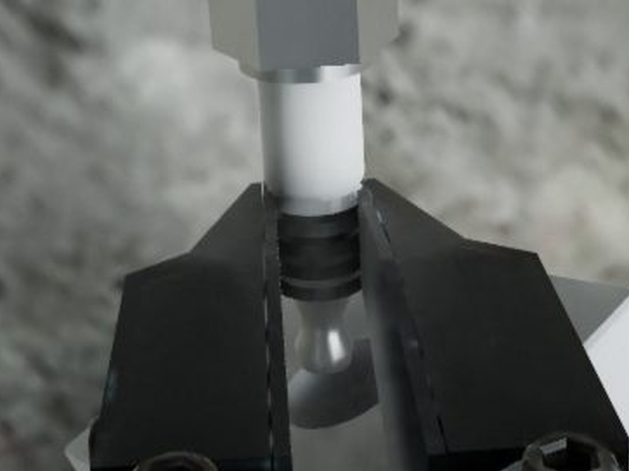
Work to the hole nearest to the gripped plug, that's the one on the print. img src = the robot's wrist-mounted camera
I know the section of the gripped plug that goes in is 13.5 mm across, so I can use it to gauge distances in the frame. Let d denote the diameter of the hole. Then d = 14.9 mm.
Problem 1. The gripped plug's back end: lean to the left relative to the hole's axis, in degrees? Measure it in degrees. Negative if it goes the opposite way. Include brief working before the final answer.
Leading end at (325,360)
30 mm back along its center line: (309,99)
If it were straight, that would be at (203,125)
The difference has a component of 105.6 px to the right
At about 9.95 px/mm, that's 105.6 / 9.95 = 10.6 mm
Its back end leans asin(10.6 / 30) = 21° that way, so its leading end points to the left
Final answer: -21
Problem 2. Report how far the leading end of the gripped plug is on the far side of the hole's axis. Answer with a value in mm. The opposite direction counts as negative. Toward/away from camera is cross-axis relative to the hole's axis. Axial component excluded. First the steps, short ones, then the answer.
Leading end at (325,360), hole at (341,382)
Gap along the axis ≈ 3.6 mm
Pushed straight in, it lands at (338,386)
Its miss has a component of 2.5 px nearer to the camera
Scale that way ≈ 4.81 px/mm
Offset = 2.5 / 4.81 = 0.5 mm
Final answer: -0.5
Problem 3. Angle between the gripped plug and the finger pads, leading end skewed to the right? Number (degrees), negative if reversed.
1
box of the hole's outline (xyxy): [279, 338, 405, 429]
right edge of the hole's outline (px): (402,349)
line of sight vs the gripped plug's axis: 59 deg
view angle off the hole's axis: 59 deg
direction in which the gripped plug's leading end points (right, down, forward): [0.07, 0.94, 0.33]
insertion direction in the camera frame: [0.42, 0.85, 0.31]
